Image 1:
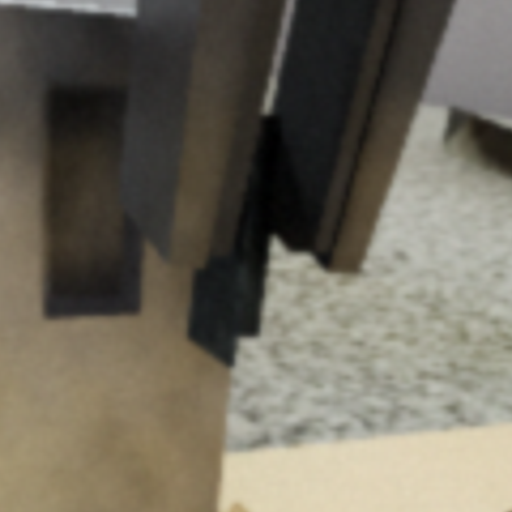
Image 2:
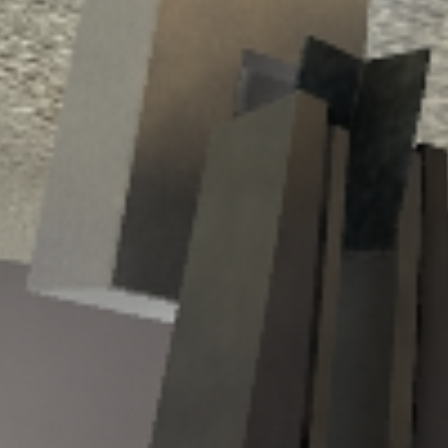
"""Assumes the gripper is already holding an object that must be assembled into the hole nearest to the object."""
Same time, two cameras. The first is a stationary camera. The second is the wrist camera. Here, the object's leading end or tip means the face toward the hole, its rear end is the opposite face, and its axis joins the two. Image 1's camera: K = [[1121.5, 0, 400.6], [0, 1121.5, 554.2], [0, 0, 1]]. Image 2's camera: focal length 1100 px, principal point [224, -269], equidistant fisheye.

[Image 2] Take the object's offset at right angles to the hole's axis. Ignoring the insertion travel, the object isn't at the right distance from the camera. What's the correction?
Move it farther from the camera.
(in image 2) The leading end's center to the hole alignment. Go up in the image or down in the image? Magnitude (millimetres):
0.2 mm up
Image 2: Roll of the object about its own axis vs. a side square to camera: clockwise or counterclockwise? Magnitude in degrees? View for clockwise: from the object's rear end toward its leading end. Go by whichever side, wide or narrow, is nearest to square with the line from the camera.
23° clockwise
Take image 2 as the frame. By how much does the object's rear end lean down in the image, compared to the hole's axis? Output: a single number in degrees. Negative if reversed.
+5
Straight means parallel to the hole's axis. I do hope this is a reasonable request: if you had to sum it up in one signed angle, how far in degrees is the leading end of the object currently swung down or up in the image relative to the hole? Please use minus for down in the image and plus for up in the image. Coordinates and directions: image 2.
+5°
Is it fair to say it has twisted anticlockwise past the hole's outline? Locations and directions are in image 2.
No
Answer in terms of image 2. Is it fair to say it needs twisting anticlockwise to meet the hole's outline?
Yes
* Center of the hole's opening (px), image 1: [96, 207]
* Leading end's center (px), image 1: [232, 227]
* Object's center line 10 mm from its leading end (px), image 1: [274, 249]
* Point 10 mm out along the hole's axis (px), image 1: [126, 233]
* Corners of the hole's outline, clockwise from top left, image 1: [43, 82], [150, 88], [140, 314], [44, 319]
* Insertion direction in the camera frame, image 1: [-0.54, -0.51, 0.67]
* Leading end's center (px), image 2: [313, 147]
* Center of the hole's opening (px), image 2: [269, 156]
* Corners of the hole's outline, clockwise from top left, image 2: [244, 47], [317, 72], [295, 265], [216, 248]
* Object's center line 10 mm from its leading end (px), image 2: [369, 141]
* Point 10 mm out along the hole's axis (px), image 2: [315, 145]
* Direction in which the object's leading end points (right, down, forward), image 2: [-0.54, 0.36, 0.76]
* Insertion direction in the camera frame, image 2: [-0.56, 0.43, 0.71]
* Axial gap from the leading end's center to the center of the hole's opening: 20.5 mm
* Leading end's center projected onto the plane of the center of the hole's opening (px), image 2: [215, 170]
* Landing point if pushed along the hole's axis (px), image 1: [161, 175]
